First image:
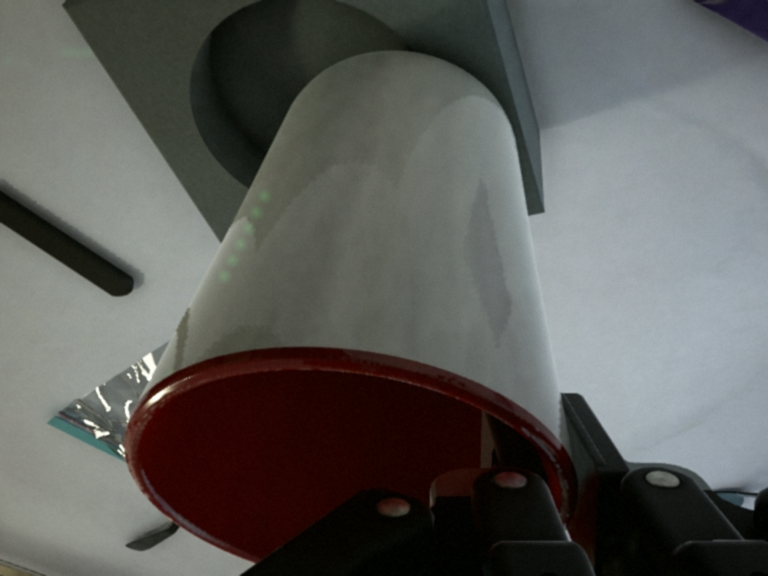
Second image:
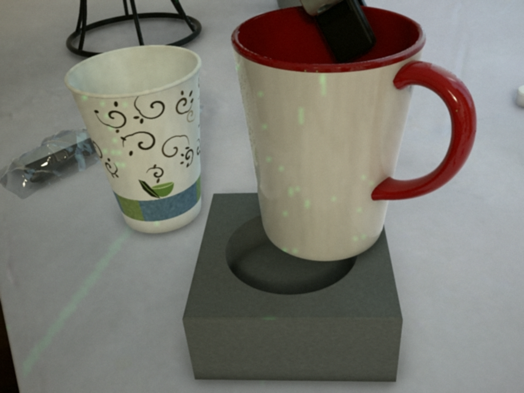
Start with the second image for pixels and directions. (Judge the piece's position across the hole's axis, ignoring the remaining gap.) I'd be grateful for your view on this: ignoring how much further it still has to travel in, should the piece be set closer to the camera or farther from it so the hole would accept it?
closer
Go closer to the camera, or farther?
Closer.
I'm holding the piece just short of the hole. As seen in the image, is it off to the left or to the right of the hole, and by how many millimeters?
To the right, 17.3 mm
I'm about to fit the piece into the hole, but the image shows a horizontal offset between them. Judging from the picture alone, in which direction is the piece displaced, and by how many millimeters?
Right, 17.3 mm.
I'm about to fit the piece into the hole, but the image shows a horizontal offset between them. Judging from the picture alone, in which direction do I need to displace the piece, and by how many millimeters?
Left, 17.3 mm.
